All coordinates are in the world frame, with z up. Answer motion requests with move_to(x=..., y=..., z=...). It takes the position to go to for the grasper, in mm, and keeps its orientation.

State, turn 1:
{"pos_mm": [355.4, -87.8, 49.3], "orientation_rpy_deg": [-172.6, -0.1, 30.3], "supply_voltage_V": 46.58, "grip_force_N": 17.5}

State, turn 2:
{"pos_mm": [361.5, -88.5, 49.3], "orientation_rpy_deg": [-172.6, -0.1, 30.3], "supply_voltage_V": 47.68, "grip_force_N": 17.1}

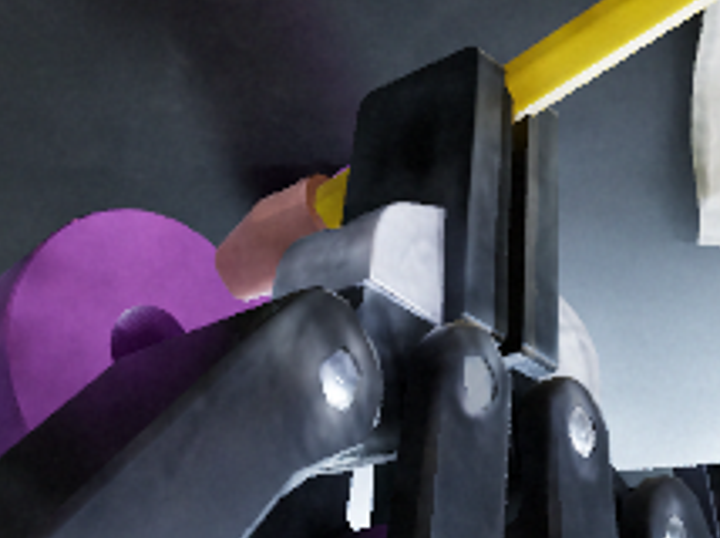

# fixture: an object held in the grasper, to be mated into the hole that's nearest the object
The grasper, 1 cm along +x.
move_to(x=371.5, y=-88.5, z=49.3)
